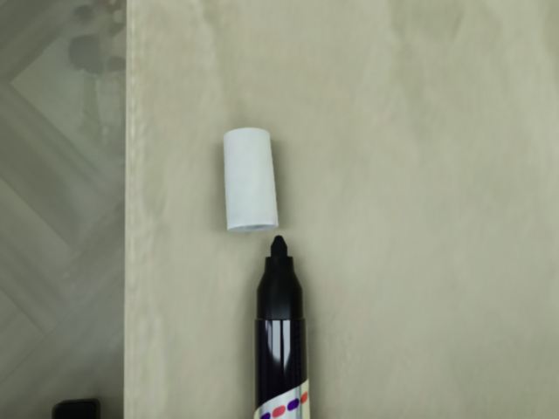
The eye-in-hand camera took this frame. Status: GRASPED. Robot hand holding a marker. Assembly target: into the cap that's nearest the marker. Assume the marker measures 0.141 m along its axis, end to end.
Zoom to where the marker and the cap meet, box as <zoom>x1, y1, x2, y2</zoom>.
<zoom>190, 180, 370, 360</zoom>
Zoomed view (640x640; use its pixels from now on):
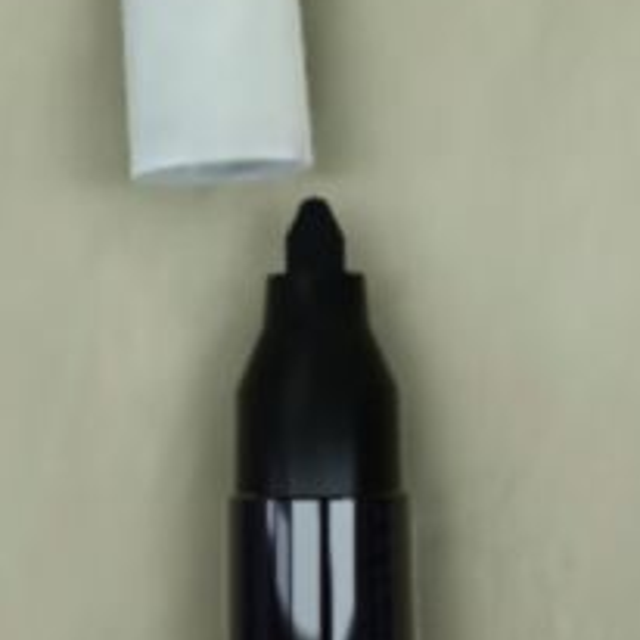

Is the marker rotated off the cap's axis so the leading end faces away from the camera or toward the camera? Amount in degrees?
away, 1 degree

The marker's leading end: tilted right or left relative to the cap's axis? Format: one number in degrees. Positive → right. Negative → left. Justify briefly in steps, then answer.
Leading end at x=314, y=196
20 mm back along its center line: x=318, y=449
If it were straight, that would be at x=333, y=448
The difference has a component of 15.9 px left
At about 12.75 px/mm, that's 15.9 / 12.75 = 1.2 mm
Its rear end leans asin(1.2 / 20) = 3° that way, so its leading end points right
=> +3

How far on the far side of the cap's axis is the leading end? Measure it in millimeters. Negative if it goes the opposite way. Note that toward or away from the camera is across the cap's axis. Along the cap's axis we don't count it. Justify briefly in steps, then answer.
Leading end at x=314, y=196, cap at x=222, y=172
Gap along the axis ≈ 2.2 mm
Pushed straight in, it lands at x=311, y=168
Its miss has a component of 3.2 px away from the camera
Scale that way ≈ 1.56 px/mm
Offset = 3.2 / 1.56 = 2.1 mm
=> +2.1
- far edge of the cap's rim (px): x=225, y=182
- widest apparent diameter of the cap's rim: 176 px
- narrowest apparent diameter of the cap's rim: 23 px
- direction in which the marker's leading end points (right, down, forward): [-0.02, -0.98, 0.19]
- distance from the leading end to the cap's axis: 7.4 mm
